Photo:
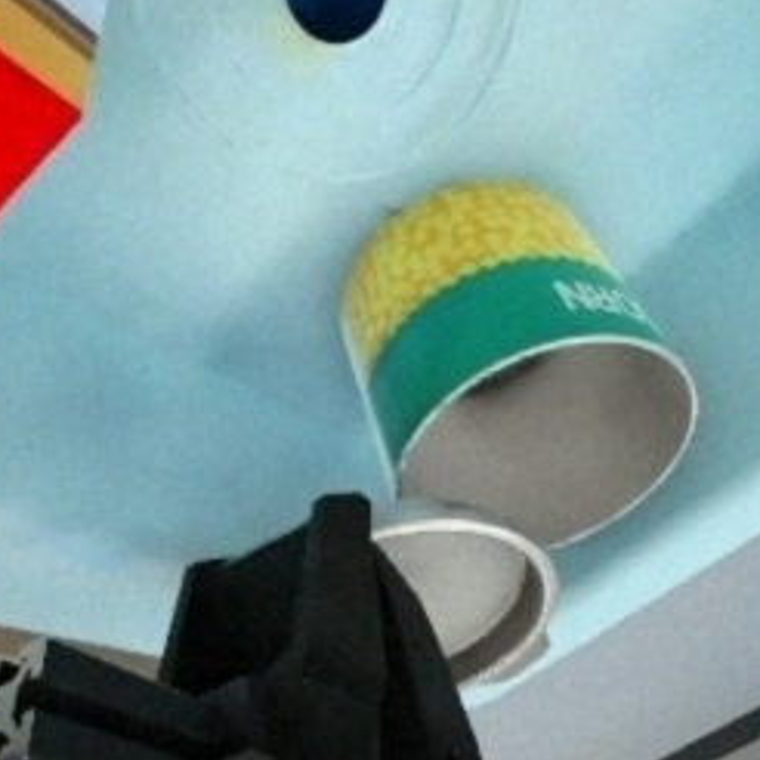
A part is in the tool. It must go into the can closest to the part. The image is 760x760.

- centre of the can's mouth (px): (547, 463)
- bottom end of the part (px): (389, 595)
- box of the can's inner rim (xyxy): [400, 342, 692, 556]
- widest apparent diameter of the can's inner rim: 312 px
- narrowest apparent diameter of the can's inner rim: 184 px
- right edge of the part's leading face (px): (523, 545)
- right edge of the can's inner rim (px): (693, 409)
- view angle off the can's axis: 54 degrees
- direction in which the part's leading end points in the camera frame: [-0.22, -0.69, 0.69]
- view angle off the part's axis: 56 degrees
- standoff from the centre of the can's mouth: 10.2 mm
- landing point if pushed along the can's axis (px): (377, 552)
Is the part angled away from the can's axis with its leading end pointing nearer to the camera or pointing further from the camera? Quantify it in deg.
further, 3 degrees
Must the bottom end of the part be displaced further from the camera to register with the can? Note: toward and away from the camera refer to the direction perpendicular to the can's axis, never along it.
no
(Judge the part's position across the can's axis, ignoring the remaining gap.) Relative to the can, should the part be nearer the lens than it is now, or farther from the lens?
Nearer
